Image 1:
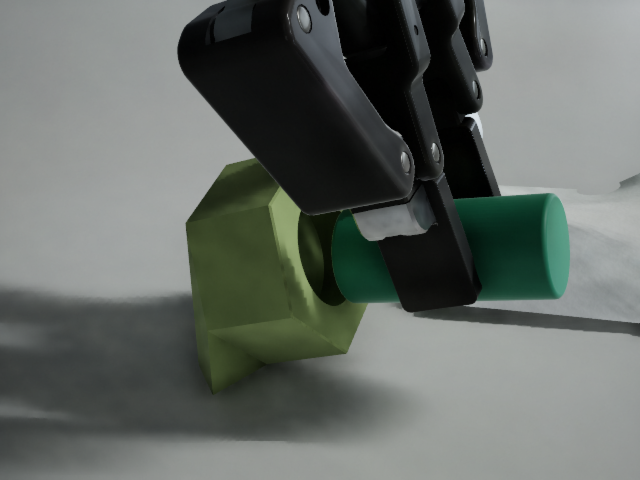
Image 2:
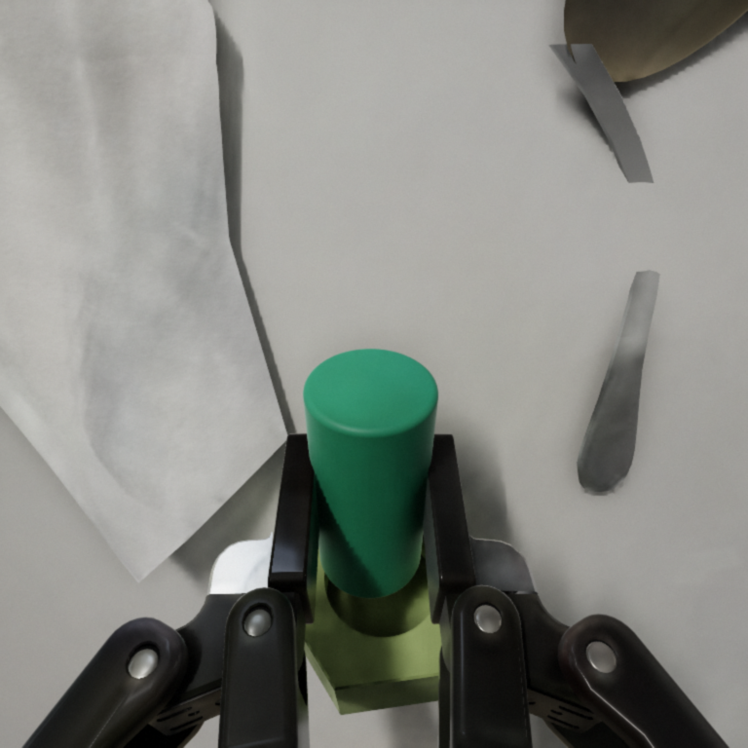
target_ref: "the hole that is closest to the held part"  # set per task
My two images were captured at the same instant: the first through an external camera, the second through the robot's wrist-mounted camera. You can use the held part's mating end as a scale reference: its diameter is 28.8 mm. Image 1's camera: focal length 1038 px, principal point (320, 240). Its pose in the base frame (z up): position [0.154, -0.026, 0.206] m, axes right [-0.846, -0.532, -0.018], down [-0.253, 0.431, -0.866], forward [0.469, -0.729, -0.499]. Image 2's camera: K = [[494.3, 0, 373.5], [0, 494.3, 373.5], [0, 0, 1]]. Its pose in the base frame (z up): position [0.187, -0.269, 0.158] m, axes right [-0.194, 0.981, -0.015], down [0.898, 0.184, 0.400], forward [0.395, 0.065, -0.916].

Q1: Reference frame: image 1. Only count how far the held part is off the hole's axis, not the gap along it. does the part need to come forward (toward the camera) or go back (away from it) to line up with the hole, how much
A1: forward, 5.0 mm
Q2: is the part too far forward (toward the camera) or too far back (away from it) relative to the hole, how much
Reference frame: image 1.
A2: too far back, 5.0 mm
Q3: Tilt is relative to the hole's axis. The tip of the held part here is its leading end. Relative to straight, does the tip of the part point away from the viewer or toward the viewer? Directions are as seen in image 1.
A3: toward
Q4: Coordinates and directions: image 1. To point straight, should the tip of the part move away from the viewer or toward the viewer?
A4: away
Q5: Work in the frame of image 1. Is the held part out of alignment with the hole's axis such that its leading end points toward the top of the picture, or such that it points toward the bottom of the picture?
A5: Up
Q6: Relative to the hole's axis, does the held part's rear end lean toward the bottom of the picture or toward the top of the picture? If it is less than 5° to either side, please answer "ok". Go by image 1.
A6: Down
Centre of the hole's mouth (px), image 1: (327, 249)
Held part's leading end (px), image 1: (350, 254)
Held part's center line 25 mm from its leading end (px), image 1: (430, 251)
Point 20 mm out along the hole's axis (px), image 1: (388, 238)
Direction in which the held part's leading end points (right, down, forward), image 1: [-0.90, 0.05, 0.44]
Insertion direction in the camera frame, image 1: [-0.86, 0.17, 0.48]
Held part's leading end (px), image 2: (370, 551)
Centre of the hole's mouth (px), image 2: (382, 574)
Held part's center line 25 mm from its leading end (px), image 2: (370, 495)
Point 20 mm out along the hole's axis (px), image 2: (382, 541)
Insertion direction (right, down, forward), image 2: [0.01, 0.71, 0.71]
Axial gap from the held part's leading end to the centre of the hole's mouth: 4.8 mm
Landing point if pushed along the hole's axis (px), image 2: (370, 559)
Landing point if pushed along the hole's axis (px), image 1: (336, 257)
